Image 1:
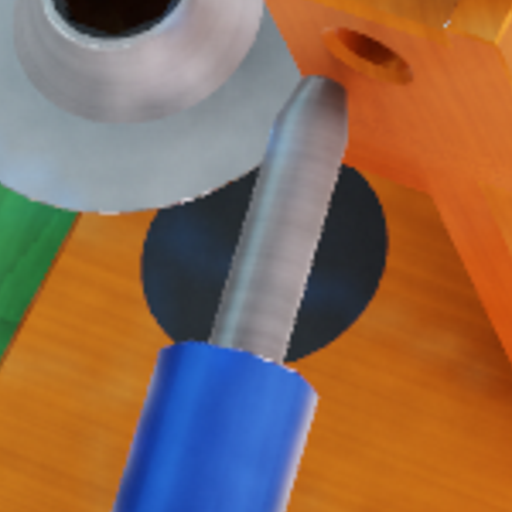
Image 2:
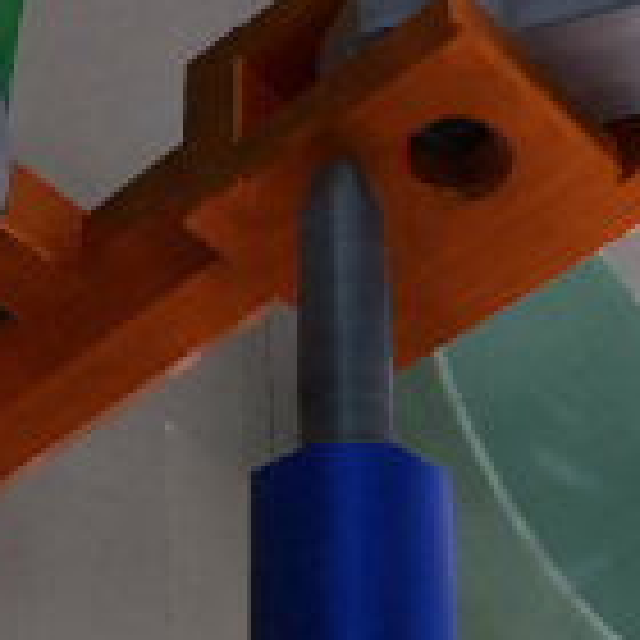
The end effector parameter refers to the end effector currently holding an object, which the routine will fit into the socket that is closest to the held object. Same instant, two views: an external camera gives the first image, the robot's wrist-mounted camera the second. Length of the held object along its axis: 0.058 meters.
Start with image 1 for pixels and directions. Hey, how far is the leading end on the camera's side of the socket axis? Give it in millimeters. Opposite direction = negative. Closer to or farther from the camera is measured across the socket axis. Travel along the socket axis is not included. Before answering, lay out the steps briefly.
Image 1: leading end at (325, 81), socket at (367, 54)
Image 2: leading end at (338, 174), socket at (453, 159)
Let g be the gap along the axis, d the offset away from image 1's camera, and s the offset to the right in image 1
s ≈ -2.0 mm
In image 1 it looks 3.4 mm out along the axis: 0.94 g + 0.33 d = 3.4
In image 2 it looks -8.0 mm across the axis (right is positive): -0.98 d + 0.18 s = -8.0
Solving: g = 0.9 mm, d = 7.8 mm
=> -7.8
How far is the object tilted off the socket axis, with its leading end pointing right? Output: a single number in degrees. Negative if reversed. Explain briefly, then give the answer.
Leading end at (325, 81)
30 mm back along its center line: (220, 436)
If it were straight, that would be at (162, 406)
The difference has a component of 65.7 px right
At about 12.8 px/mm, that's 65.7 / 12.8 = 5.1 mm
Its back end leans asin(5.1 / 30) = 10° that way, so its leading end points left
=> -10
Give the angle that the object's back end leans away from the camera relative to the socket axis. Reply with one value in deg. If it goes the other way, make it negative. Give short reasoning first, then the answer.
If it were straight, the object would be seen about 71° from end-on
It's seen about 74° from end-on
Its back end leans 74 - 71 = 3° away from the camera, so its leading end points toward the camera
=> 3
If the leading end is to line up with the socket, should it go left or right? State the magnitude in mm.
Right, 2.0 mm
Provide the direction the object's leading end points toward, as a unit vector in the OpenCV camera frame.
[0.27, -0.92, 0.27]
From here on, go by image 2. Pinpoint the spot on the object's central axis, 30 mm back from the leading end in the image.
(349, 571)
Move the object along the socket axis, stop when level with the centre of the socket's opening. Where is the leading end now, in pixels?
(338, 165)
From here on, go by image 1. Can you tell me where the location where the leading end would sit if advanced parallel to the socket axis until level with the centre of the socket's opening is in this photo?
(330, 72)
